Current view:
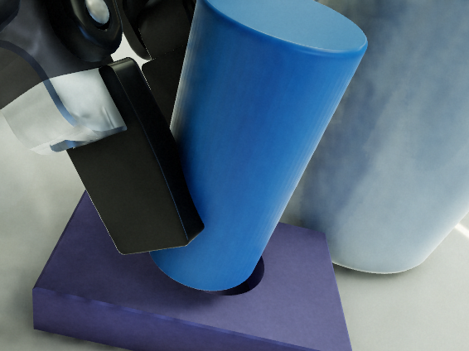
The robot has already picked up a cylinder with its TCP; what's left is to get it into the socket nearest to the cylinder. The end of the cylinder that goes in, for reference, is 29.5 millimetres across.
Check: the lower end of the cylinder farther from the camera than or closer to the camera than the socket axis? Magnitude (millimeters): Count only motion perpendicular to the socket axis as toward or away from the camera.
closer, 7.7 mm

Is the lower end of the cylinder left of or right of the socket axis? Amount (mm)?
left, 3.9 mm

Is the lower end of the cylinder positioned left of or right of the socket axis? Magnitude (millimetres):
left, 3.9 mm

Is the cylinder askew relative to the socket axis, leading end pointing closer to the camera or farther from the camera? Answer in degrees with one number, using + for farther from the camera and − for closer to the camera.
4

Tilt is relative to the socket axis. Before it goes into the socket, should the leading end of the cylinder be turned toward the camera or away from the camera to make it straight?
toward

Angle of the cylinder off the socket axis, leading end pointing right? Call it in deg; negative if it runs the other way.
-1

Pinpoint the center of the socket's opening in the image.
(213, 255)

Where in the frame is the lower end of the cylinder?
(201, 247)

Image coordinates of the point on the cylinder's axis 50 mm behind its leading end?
(266, 63)

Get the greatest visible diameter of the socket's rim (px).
106 px

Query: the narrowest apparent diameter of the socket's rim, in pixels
69 px

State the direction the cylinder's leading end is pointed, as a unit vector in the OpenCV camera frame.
[-0.21, 0.69, 0.70]

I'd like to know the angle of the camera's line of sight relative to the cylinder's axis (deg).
45°

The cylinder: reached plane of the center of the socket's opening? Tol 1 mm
no

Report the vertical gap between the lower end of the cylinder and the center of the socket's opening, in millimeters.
7.9 mm

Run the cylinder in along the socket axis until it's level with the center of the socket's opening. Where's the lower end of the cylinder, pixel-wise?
(194, 268)

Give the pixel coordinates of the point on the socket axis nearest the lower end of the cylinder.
(221, 234)
